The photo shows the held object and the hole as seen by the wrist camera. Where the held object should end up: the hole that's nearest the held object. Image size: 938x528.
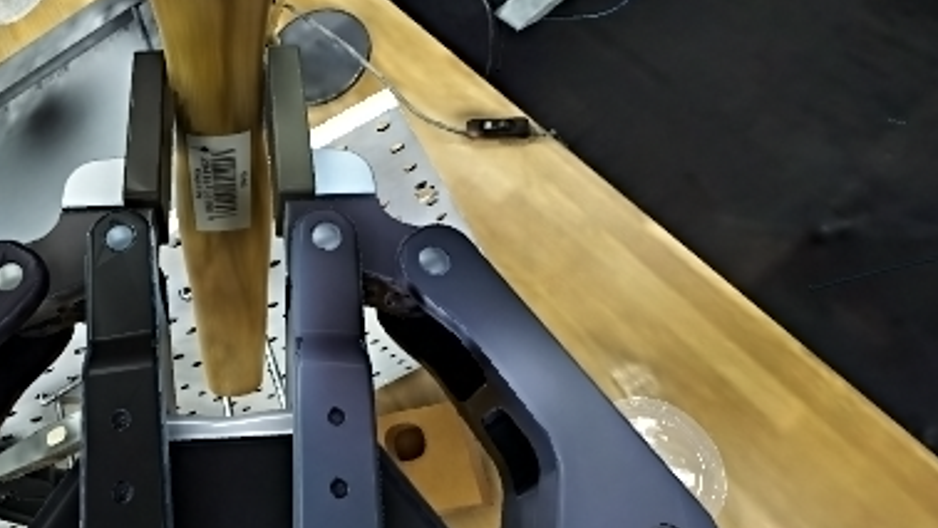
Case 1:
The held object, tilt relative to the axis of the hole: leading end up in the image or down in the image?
down

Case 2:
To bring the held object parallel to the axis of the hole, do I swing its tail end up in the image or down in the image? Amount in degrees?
down, 13°

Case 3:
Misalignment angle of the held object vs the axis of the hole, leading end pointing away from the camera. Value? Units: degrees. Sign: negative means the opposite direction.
+23

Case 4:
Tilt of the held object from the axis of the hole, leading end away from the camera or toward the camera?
away

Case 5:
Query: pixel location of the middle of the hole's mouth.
(404, 441)

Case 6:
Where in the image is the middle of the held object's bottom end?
(234, 373)

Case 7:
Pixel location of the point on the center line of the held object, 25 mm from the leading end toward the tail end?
(233, 359)

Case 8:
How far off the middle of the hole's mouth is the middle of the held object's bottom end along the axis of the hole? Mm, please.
Unclear from this far: probably 305 to 372 mm. A closer look would help.

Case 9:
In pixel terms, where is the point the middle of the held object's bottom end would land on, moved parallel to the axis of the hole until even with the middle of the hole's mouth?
(405, 441)

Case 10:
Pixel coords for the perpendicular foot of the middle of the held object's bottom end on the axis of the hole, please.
(234, 373)

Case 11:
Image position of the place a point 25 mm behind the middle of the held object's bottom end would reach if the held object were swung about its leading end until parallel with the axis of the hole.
(210, 364)
